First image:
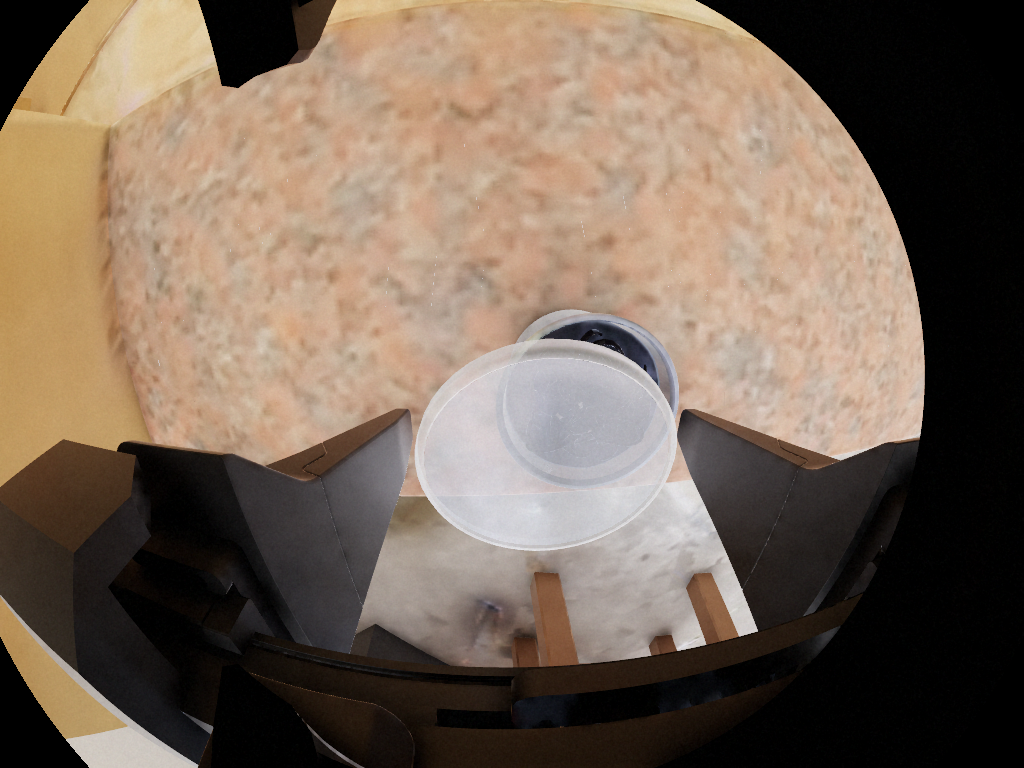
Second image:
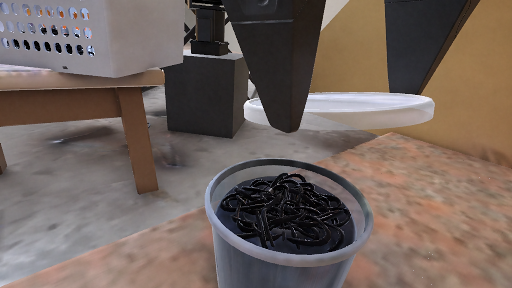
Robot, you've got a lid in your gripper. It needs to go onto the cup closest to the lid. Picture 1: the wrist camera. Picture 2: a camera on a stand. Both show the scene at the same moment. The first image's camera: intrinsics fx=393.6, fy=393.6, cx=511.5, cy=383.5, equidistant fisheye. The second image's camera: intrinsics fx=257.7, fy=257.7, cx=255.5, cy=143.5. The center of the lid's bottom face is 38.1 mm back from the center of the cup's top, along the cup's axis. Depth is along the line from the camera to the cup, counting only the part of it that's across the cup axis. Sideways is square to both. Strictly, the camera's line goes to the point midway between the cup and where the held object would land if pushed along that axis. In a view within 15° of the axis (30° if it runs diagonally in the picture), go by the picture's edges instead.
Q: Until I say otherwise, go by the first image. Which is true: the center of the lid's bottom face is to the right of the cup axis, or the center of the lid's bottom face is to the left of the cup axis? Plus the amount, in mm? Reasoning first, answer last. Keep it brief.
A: Leading end at [547, 459], cup at [592, 409]
Gap along the axis ≈ 38.1 mm
Pushed straight on, it lands at [537, 411]
Its miss has a component of 51.8 px to the left
Scale that way ≈ 2.46 px/mm
Offset = 51.8 / 2.46 = 21.1 mm
=> Left, 21.1 mm

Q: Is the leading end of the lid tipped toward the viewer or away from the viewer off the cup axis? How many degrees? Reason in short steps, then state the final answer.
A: If it were straight, the lid would be seen about 31° from end-on
It's seen about 41° from end-on
Its tail end leans 41 - 31 = 10° away from the viewer, so its leading end points toward the viewer
=> Toward, 10°

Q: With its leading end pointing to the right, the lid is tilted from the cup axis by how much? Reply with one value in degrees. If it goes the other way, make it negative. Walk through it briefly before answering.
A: Leading end at [547, 459]
10 mm back along its center line: [550, 481]
If it were straight, that would be at [551, 476]
The difference has a component of 2.6 px to the left
At about 3.38 px/mm, that's 2.6 / 3.38 = 0.8 mm
Its tail end leans asin(0.8 / 10) = 5° that way, so its leading end points to the right
=> 5
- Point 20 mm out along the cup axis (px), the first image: [603, 431]
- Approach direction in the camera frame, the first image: [-0.03, -0.33, 0.94]
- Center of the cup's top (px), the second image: [287, 193]
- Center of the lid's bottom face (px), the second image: [329, 112]
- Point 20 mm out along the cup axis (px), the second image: [292, 157]
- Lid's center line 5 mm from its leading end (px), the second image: [330, 101]
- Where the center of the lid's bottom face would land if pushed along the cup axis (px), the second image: [316, 180]
